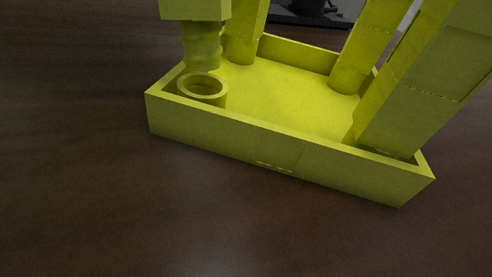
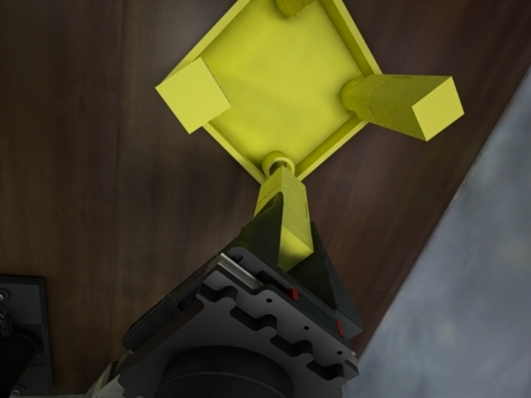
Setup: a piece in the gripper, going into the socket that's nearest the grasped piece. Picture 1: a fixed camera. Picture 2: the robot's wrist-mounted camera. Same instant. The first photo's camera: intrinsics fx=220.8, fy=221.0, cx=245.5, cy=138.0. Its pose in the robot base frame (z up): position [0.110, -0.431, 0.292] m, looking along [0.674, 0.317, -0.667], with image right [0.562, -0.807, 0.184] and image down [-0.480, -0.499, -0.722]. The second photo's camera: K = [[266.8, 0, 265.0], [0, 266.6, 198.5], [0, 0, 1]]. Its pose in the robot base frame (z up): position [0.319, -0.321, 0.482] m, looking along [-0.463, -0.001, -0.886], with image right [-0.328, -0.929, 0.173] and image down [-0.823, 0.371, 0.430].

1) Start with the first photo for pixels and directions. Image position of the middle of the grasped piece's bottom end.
(203, 66)

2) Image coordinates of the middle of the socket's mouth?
(203, 84)

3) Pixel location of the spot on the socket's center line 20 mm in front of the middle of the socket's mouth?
(205, 53)

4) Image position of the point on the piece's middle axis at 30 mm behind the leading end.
(198, 8)

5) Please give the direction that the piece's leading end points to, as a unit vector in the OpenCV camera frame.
[-0.02, 0.85, 0.52]

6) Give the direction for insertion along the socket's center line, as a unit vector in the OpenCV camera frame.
[-0.18, 0.72, 0.67]

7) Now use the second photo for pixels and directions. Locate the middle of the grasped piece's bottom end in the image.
(283, 176)

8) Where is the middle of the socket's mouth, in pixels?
(280, 171)

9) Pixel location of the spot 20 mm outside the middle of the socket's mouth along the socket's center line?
(284, 178)

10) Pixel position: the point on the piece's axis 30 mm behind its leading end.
(282, 188)

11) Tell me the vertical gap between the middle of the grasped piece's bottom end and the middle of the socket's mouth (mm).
12.1 mm

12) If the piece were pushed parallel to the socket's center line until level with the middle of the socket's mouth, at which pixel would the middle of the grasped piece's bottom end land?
(280, 172)

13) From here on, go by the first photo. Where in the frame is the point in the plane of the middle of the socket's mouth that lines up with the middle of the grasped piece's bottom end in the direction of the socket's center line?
(202, 84)

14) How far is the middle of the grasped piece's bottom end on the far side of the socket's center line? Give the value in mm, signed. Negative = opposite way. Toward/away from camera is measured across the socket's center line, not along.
-0.5

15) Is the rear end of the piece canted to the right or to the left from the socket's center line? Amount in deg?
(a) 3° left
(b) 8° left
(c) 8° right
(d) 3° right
b

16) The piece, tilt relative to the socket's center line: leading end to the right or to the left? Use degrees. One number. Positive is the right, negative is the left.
8

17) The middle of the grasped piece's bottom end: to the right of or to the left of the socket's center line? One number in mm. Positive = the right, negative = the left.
-0.5

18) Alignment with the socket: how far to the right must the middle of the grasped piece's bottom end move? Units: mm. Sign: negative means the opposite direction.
0.5

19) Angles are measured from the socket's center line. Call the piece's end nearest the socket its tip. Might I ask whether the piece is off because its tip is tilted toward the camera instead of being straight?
Yes
